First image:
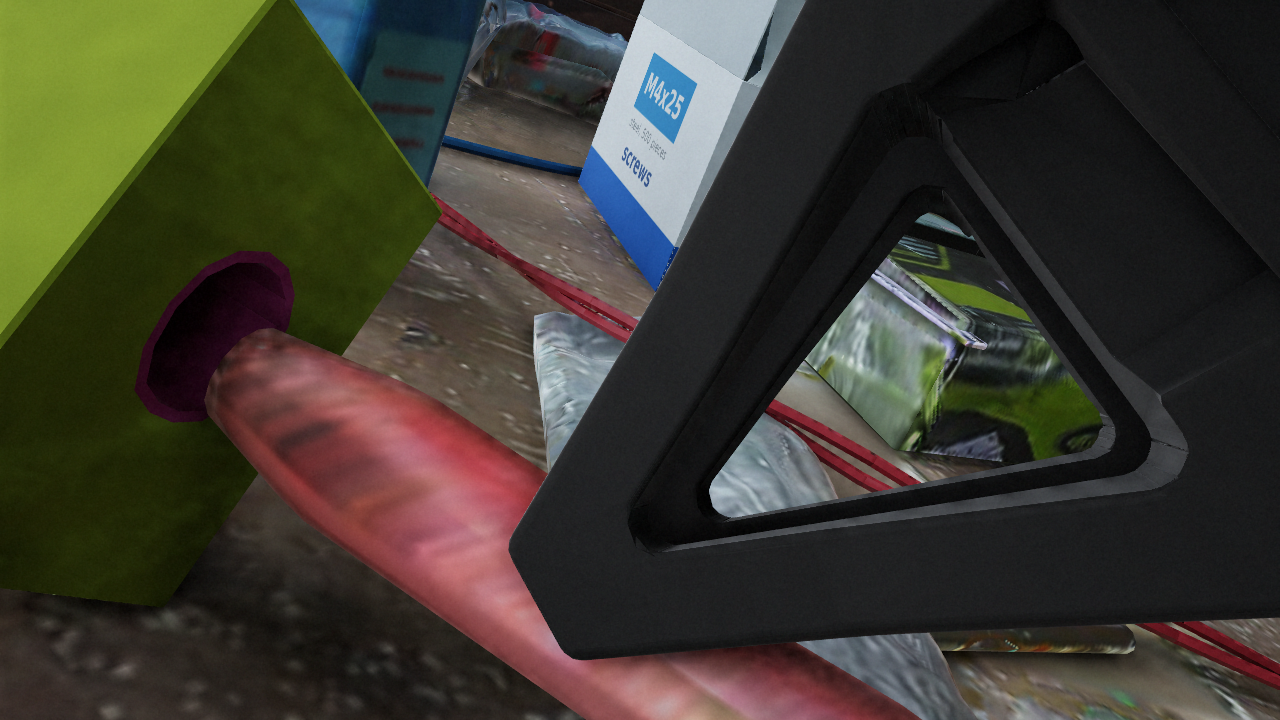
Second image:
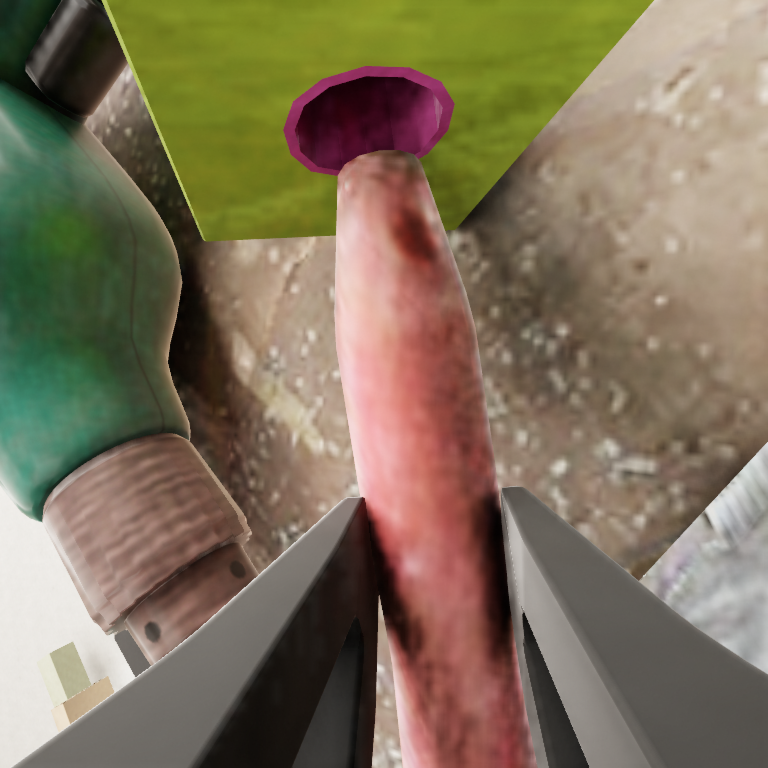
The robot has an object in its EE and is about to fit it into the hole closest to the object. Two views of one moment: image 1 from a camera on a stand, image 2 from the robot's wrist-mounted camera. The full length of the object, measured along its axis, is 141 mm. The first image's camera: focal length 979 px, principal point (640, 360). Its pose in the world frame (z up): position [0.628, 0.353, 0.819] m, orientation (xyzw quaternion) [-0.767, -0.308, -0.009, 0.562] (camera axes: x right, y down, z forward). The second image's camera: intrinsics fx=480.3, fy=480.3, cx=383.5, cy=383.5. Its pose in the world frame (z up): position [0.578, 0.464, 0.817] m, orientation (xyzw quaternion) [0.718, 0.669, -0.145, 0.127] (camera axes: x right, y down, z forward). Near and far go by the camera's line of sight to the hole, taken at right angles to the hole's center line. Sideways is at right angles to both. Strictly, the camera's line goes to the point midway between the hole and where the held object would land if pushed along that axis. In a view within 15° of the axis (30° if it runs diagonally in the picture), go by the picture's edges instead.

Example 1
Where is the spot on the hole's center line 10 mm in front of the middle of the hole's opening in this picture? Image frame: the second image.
(377, 199)

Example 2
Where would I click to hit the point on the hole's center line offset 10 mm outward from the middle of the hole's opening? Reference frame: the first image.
(277, 374)

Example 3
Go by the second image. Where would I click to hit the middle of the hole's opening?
(368, 131)

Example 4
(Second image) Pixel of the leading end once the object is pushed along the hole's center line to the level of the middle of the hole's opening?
(374, 140)

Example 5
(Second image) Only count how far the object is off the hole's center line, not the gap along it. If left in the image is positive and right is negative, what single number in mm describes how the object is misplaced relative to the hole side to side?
-0.7 mm

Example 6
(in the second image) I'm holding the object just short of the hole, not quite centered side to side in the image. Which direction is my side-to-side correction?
Leftward.

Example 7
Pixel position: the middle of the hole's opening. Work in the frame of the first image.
(220, 338)

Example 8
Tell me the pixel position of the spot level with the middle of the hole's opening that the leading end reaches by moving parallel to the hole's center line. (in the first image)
(216, 354)

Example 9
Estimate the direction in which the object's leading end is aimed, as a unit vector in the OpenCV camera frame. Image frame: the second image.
[-0.14, -0.99, 0.04]

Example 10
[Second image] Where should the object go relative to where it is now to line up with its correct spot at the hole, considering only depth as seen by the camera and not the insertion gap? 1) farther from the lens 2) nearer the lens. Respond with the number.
2

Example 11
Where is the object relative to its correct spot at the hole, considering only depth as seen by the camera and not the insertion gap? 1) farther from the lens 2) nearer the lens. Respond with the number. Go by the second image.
1

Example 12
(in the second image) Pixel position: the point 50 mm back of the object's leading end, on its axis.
(427, 516)

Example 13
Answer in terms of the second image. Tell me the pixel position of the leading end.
(378, 175)

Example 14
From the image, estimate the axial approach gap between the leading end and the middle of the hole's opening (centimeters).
0.53 cm

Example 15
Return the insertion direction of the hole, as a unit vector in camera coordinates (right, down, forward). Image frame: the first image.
[-0.84, -0.47, 0.27]

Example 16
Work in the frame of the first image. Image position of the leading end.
(246, 373)

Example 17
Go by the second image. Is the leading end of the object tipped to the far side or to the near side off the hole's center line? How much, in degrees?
near side, 1.5°

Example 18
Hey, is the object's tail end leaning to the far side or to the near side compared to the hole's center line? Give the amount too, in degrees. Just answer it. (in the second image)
far side, 1.5°

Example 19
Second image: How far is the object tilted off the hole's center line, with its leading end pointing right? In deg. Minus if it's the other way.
-0.5

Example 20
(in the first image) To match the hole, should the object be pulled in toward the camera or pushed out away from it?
Pulled in

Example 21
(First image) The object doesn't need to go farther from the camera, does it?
No, it doesn't.
